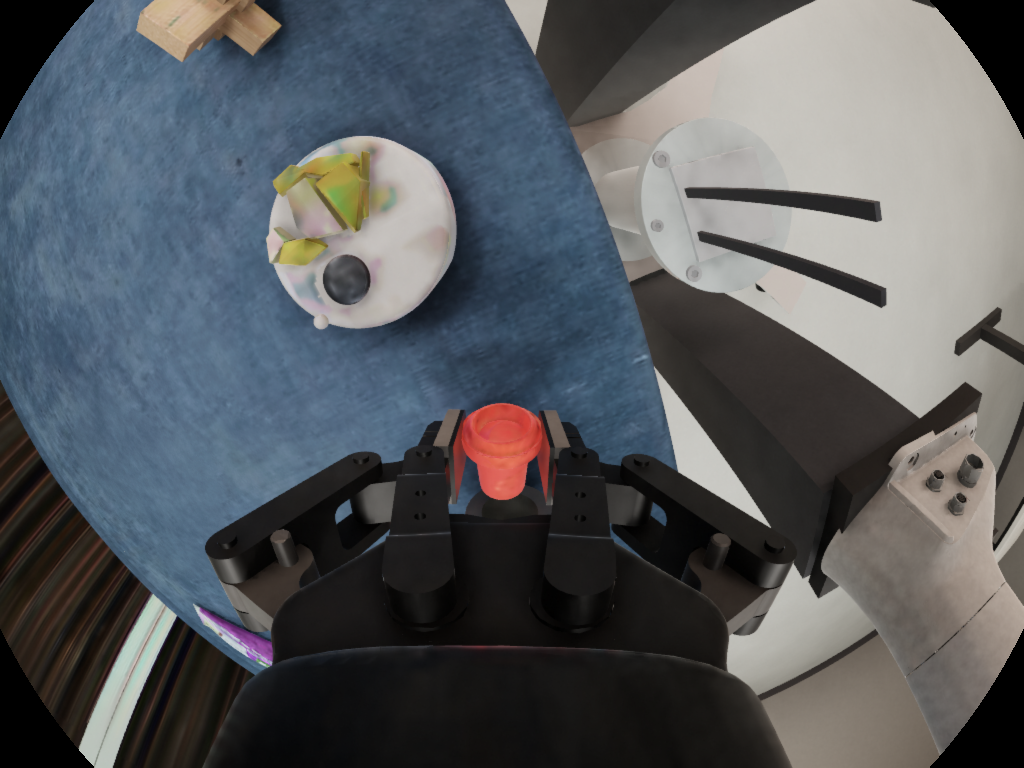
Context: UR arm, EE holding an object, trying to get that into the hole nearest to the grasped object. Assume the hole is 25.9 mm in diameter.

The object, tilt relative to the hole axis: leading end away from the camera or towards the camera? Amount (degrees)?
away, 8°
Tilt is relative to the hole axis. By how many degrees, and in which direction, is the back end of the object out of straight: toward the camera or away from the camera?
8°, toward the camera
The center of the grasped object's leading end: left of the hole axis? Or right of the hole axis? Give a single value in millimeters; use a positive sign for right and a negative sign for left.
-3
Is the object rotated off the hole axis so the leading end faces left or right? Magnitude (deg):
0°
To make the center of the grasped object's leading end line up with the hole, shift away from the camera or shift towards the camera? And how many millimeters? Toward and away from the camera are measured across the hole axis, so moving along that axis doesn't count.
0 mm
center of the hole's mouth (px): (509, 511)
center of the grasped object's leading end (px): (502, 485)
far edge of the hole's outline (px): (509, 492)
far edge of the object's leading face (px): (502, 469)
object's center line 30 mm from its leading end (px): (501, 433)
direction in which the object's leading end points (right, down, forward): [-0.01, 0.83, 0.56]
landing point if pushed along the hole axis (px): (503, 511)
